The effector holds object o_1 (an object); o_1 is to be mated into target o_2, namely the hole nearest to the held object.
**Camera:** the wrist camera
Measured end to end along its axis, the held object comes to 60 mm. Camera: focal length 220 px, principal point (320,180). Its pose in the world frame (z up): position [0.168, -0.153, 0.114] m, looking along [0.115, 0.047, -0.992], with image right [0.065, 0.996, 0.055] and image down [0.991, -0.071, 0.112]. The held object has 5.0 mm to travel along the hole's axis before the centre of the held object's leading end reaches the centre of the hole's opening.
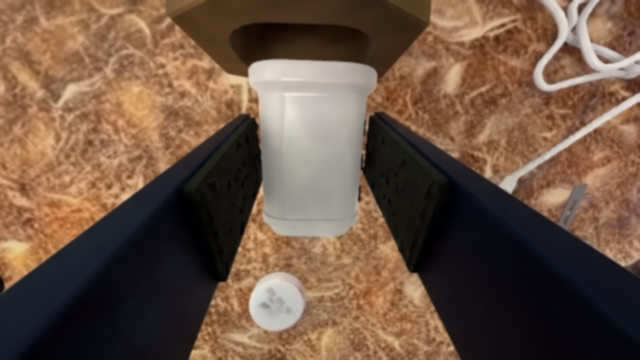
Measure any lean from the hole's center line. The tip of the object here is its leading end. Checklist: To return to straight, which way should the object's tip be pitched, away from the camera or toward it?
The tip should be pitched 8° away from the camera.
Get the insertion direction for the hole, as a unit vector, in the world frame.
[-1.00, 0.08, 0.00]
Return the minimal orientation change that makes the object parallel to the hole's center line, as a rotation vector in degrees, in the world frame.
[-1, -8, 0]
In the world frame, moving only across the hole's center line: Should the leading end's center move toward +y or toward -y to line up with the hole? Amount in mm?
3.5 mm -y
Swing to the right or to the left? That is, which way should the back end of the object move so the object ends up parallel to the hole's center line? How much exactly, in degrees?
0°
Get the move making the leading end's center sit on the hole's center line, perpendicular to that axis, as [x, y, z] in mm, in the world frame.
[-0.3, -3.5, 1.6]
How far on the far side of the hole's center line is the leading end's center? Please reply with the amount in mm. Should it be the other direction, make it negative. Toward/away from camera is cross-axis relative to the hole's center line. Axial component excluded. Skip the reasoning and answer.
1.6
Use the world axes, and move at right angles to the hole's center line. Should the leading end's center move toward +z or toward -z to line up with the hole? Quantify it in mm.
1.6 mm +z
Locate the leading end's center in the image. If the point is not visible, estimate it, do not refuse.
(313,72)
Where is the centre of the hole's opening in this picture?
(303,56)
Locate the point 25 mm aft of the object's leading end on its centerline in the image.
(312,143)
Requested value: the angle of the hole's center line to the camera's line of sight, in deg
67
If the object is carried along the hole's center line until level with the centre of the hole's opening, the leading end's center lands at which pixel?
(313,58)
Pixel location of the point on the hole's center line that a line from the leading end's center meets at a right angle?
(303,70)
